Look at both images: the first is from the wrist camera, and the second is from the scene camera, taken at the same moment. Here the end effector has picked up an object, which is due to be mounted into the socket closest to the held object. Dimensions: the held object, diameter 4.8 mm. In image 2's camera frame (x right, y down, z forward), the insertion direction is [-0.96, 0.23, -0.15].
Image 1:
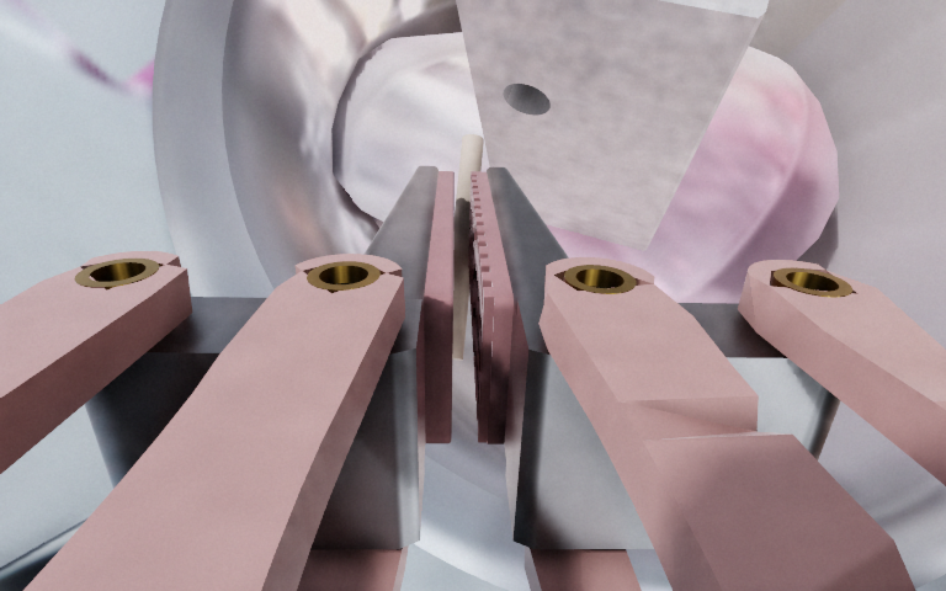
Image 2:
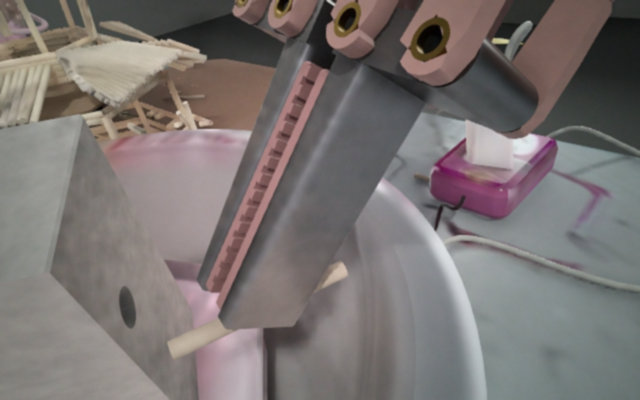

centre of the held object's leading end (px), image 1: (472, 139)
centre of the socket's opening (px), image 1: (526, 99)
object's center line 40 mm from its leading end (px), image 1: (455, 319)
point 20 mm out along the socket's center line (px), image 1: (495, 185)
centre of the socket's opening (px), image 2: (127, 307)
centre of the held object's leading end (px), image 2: (170, 351)
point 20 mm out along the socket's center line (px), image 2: (212, 285)
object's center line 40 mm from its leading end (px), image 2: (318, 280)
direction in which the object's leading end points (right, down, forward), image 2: [-0.87, 0.35, -0.35]
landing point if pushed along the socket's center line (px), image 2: (138, 360)
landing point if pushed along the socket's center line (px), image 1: (484, 110)

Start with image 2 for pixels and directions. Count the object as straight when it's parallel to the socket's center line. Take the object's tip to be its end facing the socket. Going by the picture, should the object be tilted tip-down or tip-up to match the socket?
tip-up

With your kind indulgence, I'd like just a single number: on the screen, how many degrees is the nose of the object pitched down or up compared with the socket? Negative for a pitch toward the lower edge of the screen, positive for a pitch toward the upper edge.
-10°

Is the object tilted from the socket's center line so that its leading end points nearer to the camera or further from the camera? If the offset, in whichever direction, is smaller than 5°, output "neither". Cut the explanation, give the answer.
nearer

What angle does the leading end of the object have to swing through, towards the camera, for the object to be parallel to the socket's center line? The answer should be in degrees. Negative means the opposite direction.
-10
